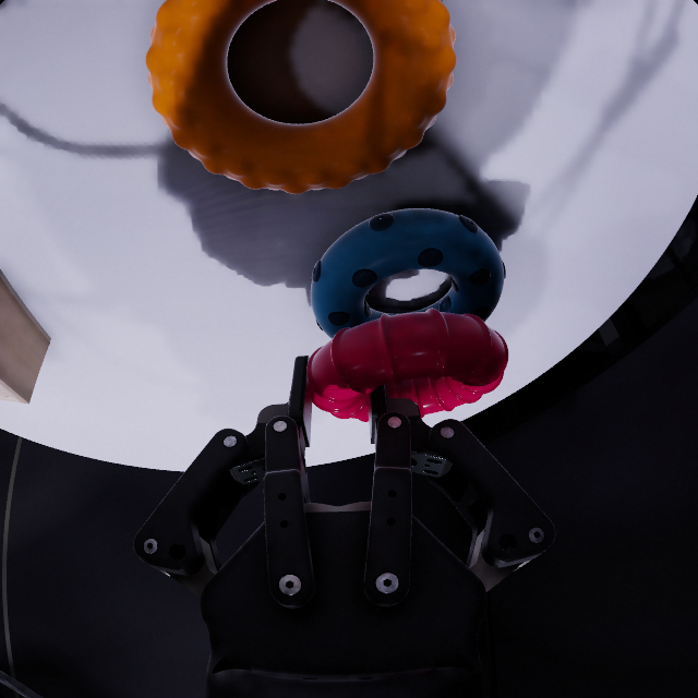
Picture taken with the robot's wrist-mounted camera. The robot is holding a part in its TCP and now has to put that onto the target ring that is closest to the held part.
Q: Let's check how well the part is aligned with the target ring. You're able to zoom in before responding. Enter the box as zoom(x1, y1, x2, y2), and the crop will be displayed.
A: zoom(200, 170, 530, 500)
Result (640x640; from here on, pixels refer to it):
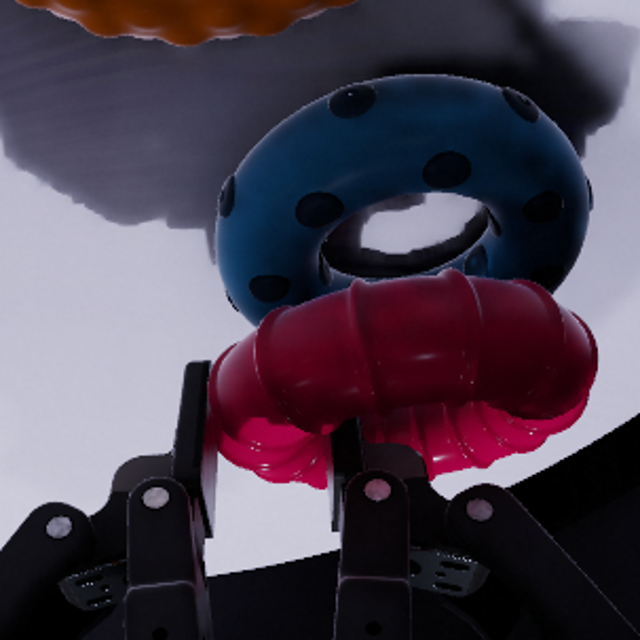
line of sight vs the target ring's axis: 54°
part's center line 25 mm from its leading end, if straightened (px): (412, 439)
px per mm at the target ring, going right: 4.2
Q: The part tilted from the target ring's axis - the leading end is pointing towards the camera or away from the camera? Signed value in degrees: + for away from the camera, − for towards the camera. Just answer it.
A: -8
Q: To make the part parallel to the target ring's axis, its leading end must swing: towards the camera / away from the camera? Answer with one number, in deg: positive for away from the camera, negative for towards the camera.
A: 8
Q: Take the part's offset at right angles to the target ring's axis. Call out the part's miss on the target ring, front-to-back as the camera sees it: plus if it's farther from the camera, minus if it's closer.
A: +13 mm
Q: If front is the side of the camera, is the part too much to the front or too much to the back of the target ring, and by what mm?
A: Too much to the back, 13 mm.
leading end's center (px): (395, 348)
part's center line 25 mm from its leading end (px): (409, 445)
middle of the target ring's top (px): (418, 285)
